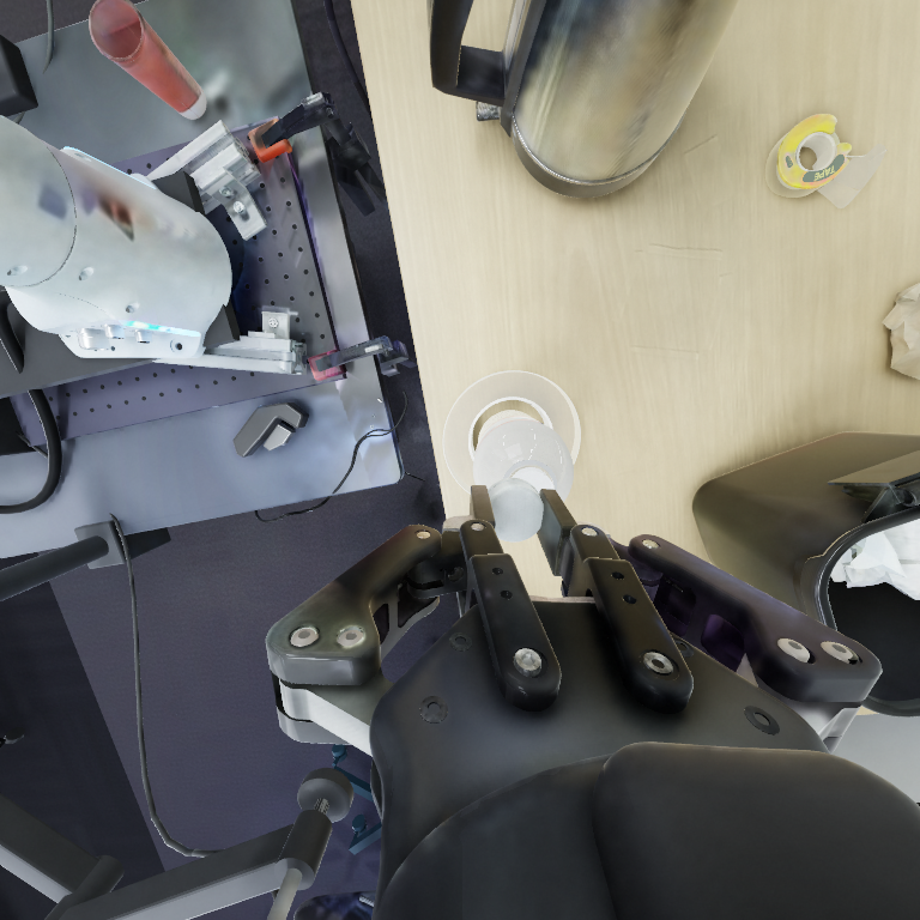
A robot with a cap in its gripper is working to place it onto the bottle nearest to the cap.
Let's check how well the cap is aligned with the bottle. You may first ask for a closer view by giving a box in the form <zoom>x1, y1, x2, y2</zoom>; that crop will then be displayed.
<zoom>440, 420, 590, 570</zoom>
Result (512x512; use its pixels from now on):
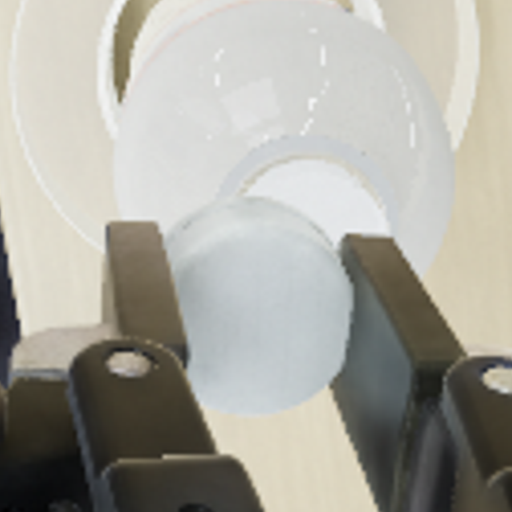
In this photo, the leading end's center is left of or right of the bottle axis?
left
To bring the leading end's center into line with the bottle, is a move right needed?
yes
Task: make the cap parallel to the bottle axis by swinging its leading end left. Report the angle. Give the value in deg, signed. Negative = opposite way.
-3.3
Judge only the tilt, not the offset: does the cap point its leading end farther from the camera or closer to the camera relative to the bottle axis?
closer
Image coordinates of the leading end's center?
(243, 291)
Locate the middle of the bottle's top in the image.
(313, 246)
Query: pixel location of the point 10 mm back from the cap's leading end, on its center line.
(254, 321)
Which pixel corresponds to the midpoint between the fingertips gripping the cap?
(243, 292)
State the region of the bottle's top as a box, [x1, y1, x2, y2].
[238, 172, 388, 318]
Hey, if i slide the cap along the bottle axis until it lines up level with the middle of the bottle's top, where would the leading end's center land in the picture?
(237, 264)
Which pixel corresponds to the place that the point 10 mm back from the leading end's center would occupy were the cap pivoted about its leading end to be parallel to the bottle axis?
(247, 315)
